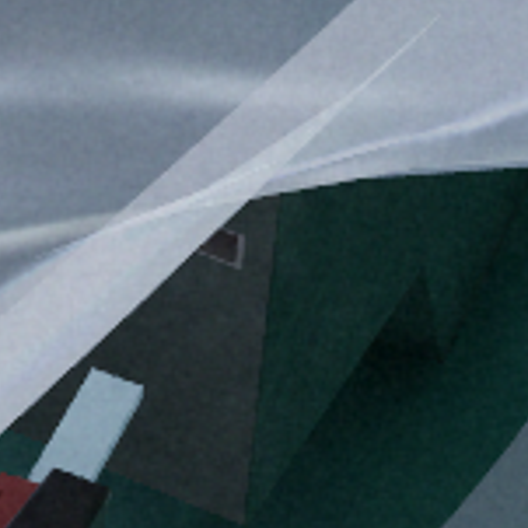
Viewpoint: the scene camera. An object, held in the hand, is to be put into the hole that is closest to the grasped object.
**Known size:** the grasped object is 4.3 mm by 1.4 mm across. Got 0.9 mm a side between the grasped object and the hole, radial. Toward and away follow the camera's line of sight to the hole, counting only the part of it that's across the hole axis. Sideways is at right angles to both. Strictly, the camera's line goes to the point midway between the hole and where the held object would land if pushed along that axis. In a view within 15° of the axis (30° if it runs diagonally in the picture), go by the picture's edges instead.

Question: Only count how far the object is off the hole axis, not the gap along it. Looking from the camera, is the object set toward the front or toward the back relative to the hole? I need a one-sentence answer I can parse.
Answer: It is set toward the front.
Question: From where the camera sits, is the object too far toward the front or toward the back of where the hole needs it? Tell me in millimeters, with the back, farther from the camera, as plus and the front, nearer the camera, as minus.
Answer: -1.1 mm
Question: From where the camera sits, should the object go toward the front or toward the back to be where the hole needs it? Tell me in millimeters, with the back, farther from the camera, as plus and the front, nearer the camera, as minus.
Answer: +1.1 mm
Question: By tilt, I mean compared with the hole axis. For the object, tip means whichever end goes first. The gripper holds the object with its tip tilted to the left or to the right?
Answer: The tip is tilted to the left.
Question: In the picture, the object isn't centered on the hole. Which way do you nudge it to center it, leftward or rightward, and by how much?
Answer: Leftward, 1.2 mm
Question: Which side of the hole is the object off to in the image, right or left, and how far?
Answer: Right, 1.2 mm
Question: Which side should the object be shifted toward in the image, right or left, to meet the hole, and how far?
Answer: Left, 1.2 mm
